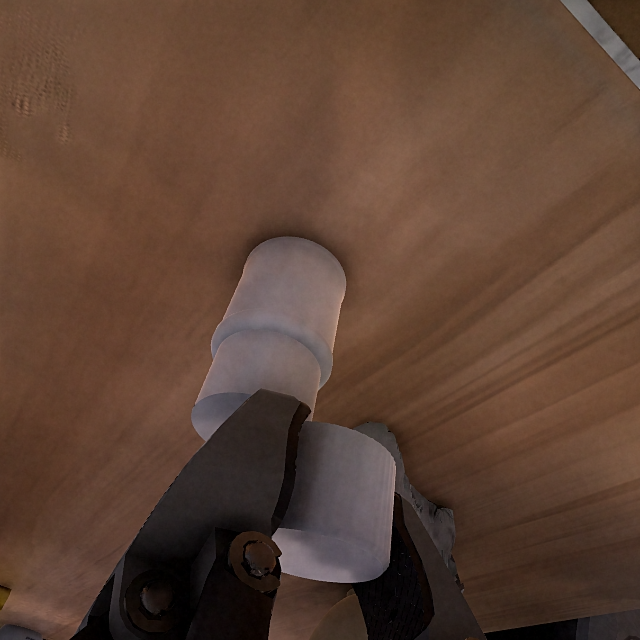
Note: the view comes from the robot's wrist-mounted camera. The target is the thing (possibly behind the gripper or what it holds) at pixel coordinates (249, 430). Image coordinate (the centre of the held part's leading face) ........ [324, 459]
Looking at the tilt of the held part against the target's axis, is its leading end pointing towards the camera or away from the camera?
towards

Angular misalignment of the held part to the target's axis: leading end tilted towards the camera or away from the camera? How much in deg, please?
towards, 4°
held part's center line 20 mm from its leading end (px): [310, 539]
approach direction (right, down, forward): [0.15, -0.67, 0.72]
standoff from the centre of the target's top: 4.6 mm
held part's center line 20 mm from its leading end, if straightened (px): [312, 537]
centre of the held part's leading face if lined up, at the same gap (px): [244, 445]
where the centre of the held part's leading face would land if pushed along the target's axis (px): [326, 443]
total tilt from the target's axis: 4°
